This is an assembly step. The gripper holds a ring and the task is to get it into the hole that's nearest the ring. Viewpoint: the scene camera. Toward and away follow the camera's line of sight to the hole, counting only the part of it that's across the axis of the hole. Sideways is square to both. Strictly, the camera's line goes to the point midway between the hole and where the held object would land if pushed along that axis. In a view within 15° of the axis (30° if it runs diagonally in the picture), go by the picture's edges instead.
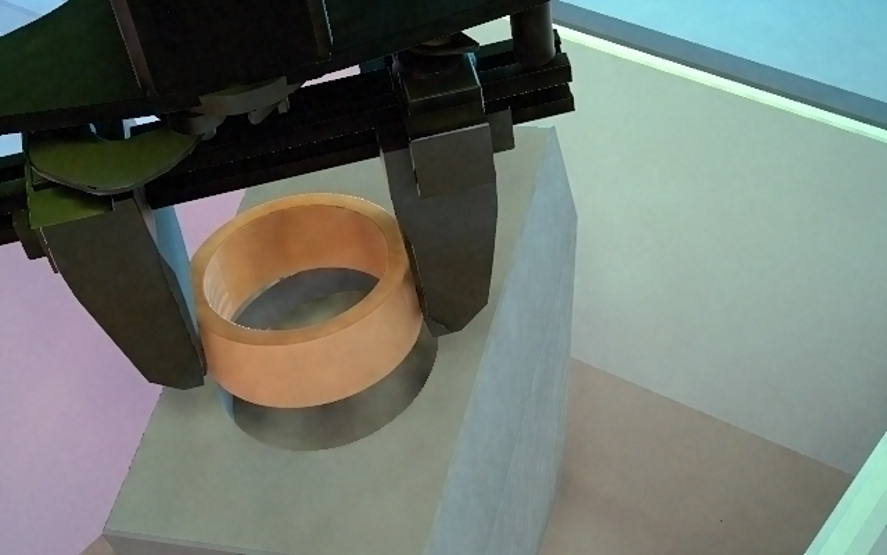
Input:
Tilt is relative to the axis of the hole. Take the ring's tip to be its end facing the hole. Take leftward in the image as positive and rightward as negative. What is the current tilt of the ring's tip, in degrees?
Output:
8°
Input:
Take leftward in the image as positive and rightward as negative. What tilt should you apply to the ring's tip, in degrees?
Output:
-8°
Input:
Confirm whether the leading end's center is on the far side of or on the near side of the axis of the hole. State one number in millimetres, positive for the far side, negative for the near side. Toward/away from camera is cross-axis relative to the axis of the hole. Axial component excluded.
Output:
0
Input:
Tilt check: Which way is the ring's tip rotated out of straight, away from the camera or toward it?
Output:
The tip is rotated 8° toward the camera.
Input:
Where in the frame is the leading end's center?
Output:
(312, 327)
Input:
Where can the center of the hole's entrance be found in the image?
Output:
(326, 352)
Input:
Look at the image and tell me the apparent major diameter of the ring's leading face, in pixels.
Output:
225 px
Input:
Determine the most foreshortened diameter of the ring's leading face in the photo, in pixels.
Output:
148 px
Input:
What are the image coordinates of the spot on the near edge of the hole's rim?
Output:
(366, 436)
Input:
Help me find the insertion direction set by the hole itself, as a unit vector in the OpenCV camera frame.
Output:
[0.22, 0.61, 0.76]
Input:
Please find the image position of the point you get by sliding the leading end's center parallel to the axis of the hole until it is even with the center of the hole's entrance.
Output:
(324, 351)
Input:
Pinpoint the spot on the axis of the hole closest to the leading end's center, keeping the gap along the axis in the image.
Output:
(315, 328)
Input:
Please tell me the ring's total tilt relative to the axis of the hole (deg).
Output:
11°
